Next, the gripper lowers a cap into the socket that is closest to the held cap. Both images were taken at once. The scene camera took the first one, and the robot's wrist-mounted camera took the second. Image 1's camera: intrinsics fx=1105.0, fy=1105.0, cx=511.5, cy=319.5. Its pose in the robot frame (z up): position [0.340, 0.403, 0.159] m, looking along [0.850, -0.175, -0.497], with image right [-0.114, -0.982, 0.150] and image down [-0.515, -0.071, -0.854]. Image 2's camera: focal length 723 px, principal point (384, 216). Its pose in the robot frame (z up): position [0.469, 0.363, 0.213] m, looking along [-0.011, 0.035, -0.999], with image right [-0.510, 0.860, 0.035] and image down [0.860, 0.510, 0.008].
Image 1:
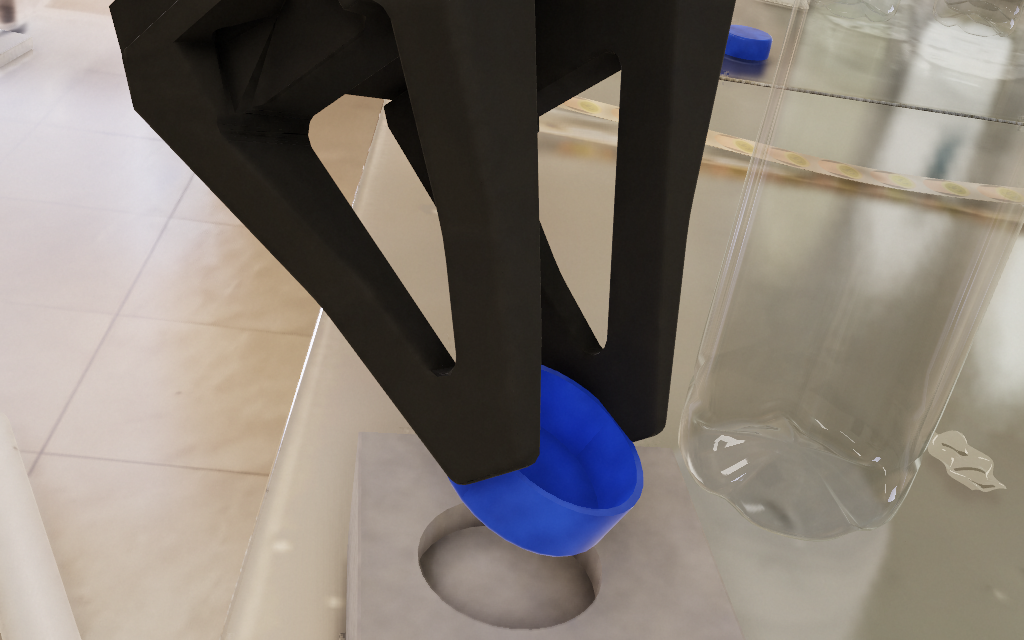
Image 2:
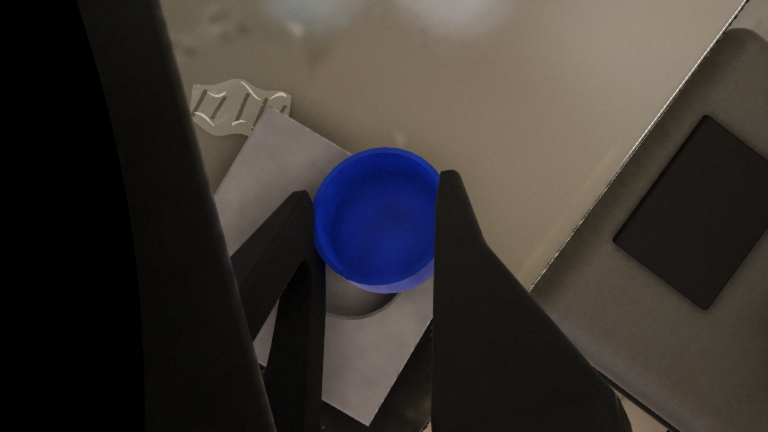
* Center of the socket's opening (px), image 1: (510, 559)
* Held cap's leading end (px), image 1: (520, 480)
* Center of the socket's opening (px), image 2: (350, 257)
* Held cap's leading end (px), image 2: (390, 229)
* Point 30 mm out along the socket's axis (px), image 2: (348, 266)
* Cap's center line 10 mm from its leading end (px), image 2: (380, 215)
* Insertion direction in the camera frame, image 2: [-0.04, -0.01, 1.00]
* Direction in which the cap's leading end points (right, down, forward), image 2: [0.22, 0.29, 0.93]
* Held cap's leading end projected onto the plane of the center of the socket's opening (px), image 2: (385, 226)
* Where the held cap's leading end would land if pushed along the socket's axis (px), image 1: (495, 607)

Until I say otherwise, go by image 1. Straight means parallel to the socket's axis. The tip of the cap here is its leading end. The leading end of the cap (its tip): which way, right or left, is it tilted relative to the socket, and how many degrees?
Left, 23°

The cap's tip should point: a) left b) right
b

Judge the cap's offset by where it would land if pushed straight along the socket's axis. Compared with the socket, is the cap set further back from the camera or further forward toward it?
Further forward

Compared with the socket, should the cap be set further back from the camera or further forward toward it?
Further back

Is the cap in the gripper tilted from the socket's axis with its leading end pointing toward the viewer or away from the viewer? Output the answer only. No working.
Away

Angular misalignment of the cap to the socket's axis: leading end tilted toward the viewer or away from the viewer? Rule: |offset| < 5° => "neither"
neither
